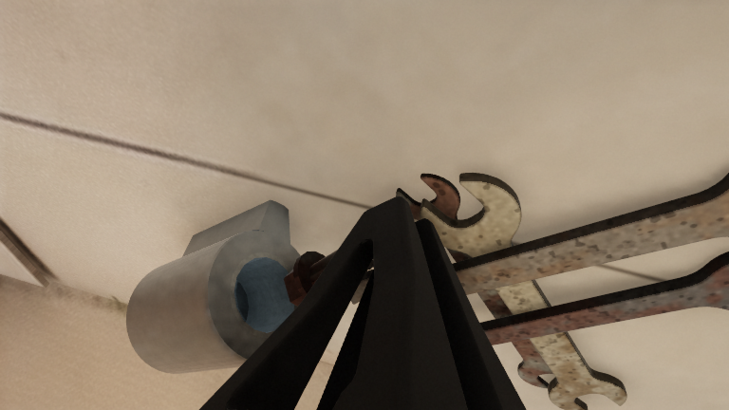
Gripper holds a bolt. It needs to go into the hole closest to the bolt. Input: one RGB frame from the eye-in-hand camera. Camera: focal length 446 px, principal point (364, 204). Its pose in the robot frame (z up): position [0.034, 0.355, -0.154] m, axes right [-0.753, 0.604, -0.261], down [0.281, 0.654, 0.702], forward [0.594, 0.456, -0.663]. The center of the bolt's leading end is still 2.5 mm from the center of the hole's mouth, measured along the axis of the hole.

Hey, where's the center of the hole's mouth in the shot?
(266, 293)
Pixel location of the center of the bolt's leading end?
(301, 289)
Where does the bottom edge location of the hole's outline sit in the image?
(274, 331)
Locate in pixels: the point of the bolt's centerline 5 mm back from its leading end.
(312, 283)
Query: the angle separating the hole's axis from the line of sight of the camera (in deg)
39
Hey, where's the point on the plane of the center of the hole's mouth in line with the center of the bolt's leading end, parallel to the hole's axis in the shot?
(296, 291)
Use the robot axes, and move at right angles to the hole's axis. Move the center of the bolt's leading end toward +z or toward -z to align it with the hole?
+z
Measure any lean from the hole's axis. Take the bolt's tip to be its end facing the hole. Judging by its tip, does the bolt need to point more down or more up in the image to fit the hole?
up
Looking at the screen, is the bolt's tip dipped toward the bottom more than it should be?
Yes
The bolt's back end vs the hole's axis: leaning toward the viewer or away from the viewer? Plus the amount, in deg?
5° away
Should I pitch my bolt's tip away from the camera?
Yes.
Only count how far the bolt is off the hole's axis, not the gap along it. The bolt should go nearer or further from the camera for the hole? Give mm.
Nearer, 12 mm.
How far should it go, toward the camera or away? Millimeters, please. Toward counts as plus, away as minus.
+12 mm
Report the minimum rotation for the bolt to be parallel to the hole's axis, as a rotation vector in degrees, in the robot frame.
[0, 12, -5]
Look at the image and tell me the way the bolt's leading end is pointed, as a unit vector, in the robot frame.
[0.97, 0.09, 0.21]
